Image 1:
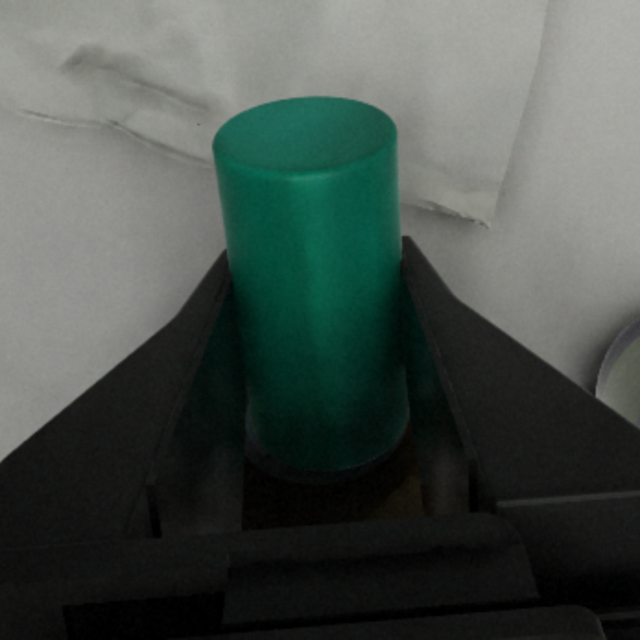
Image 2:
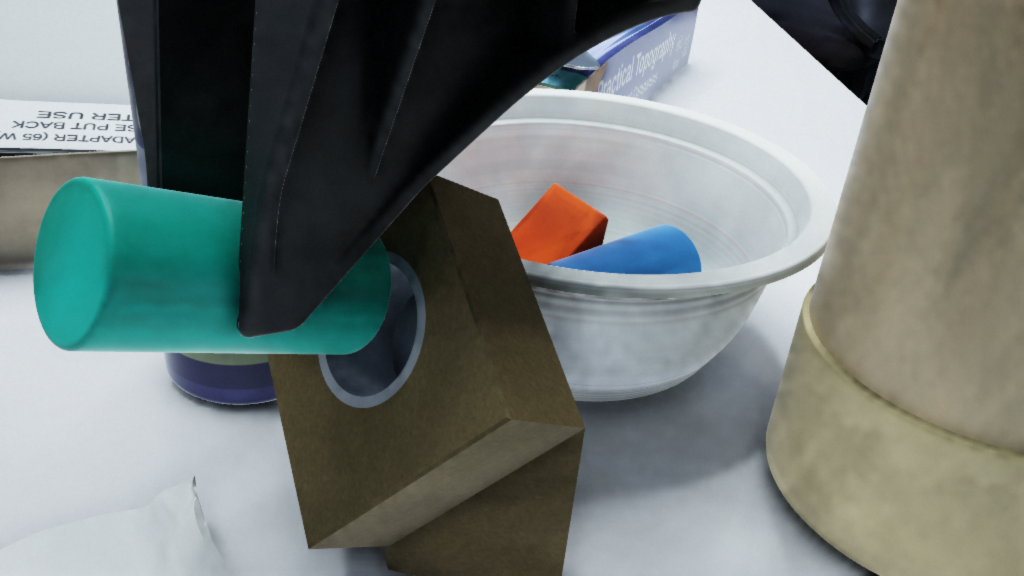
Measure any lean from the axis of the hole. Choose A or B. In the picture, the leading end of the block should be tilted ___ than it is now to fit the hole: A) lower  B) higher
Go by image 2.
A
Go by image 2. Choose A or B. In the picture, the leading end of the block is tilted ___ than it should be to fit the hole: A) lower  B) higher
B
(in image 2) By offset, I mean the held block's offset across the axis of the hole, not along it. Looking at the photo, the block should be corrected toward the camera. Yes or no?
Yes
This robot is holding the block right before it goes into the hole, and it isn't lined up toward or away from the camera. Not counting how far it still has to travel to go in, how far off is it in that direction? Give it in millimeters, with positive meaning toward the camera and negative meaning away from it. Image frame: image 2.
-1.2 mm
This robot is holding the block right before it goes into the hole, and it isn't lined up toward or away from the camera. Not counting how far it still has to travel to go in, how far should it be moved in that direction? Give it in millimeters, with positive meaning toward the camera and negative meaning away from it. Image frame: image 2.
+1.2 mm
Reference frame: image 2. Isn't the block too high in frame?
Yes
